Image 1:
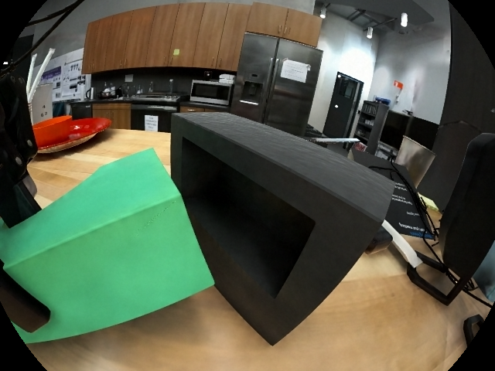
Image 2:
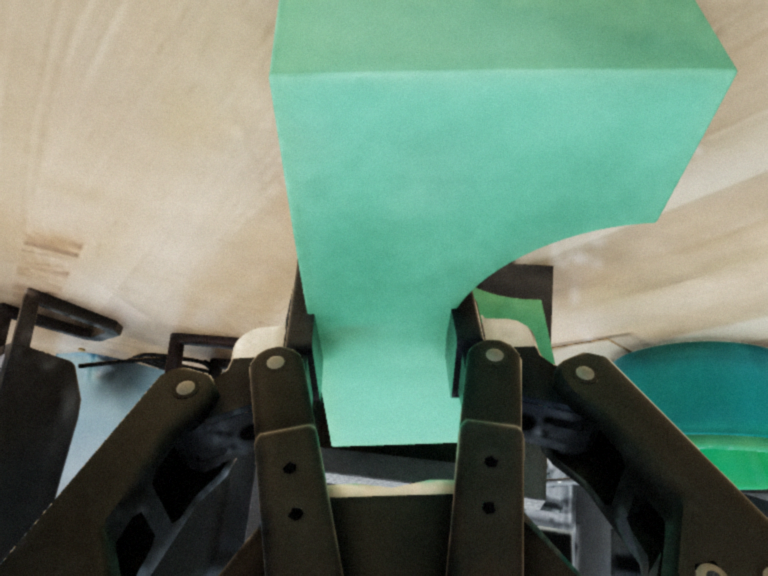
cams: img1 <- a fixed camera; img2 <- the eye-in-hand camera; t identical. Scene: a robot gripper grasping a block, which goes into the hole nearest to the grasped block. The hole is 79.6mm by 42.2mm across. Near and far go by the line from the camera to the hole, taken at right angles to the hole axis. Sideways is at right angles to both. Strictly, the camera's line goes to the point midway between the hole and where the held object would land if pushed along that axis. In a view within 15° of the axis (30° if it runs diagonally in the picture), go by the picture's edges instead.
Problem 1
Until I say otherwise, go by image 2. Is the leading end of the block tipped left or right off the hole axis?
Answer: left

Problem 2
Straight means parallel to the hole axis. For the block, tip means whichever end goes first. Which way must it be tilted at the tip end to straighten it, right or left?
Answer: right

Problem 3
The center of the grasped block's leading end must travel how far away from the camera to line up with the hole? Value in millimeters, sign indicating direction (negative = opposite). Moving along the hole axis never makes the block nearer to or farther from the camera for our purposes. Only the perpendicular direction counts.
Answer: +9

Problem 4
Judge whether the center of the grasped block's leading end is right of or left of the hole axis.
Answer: right

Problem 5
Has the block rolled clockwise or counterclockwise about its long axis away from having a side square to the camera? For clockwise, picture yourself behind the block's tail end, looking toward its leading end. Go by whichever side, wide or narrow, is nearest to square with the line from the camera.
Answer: counterclockwise

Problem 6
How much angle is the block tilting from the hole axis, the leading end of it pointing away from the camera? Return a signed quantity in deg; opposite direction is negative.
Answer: -6

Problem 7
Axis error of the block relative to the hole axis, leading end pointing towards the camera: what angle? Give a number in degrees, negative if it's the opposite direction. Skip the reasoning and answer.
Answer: +6

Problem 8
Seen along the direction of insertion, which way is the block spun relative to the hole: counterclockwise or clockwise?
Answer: It's spun counterclockwise.
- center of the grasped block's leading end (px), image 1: (173, 198)
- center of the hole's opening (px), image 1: (219, 208)
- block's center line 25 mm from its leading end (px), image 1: (122, 218)
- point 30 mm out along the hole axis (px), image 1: (153, 230)
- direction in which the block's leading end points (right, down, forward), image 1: [0.84, -0.34, 0.43]
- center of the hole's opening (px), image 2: (397, 402)
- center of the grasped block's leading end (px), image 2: (431, 396)
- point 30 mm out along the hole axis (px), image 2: (384, 381)
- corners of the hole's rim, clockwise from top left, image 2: (312, 344), (501, 360), (494, 467), (293, 444)
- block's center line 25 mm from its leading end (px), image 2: (436, 364)
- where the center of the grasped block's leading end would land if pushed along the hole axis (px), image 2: (435, 406)
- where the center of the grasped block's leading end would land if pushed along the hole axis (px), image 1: (201, 190)
